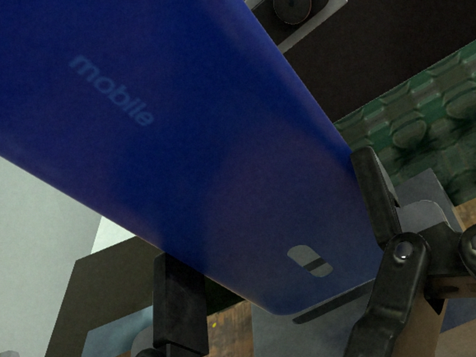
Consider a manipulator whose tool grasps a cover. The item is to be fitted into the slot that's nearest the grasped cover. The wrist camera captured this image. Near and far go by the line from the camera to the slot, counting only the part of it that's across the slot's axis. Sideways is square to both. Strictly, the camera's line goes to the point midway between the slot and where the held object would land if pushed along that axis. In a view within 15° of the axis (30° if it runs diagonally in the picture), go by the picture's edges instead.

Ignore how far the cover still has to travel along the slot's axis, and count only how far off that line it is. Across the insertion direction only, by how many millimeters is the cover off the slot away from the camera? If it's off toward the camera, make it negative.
-4.1 mm
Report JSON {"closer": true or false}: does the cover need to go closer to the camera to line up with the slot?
{"closer": false}
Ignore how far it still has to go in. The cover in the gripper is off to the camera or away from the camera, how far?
To the camera, 4.1 mm.
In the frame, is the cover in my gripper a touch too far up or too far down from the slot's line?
down
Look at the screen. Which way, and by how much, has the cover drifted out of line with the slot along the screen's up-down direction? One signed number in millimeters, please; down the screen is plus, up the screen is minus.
+1.7 mm
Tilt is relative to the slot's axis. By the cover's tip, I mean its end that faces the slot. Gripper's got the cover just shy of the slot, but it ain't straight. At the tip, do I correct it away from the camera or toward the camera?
Toward
